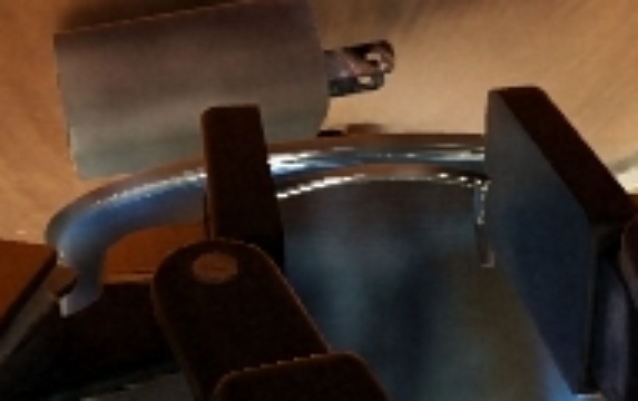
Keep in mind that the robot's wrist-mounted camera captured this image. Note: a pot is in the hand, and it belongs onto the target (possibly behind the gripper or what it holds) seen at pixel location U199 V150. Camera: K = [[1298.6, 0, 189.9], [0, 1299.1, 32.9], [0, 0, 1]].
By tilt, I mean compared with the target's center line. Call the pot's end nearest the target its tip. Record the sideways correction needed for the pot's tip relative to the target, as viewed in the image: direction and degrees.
Left, 5°
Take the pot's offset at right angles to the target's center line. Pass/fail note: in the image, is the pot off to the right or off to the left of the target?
Off to the right
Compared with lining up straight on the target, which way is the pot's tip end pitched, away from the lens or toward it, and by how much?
Away from the lens, 6°
